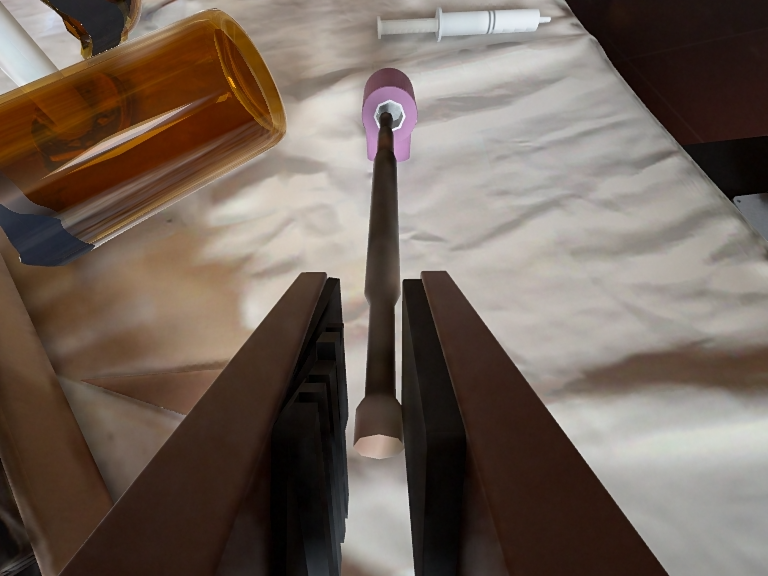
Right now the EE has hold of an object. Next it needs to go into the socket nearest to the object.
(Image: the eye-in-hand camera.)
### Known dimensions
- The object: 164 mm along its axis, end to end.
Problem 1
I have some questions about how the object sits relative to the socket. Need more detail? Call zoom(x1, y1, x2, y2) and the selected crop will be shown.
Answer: zoom(340, 70, 440, 170)
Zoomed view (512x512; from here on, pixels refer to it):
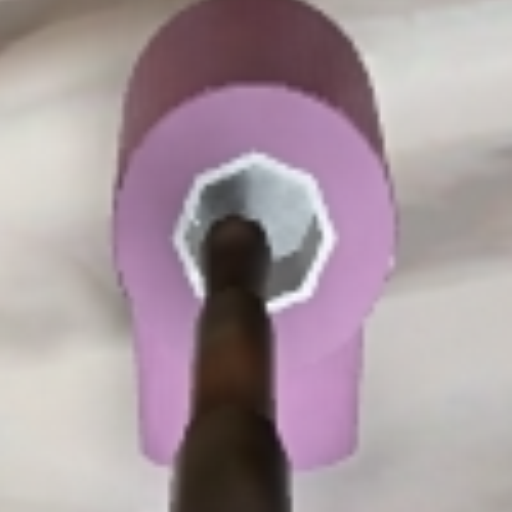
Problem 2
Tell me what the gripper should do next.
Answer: It's lined up and straight, so slide it straight in.
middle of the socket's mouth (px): (254, 237)
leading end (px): (235, 247)
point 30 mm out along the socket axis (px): (260, 368)
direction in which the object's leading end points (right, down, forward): [0.01, -0.67, 0.74]
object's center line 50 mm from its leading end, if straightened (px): (242, 490)
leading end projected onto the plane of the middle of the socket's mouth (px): (235, 237)
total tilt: 1.6 degrees
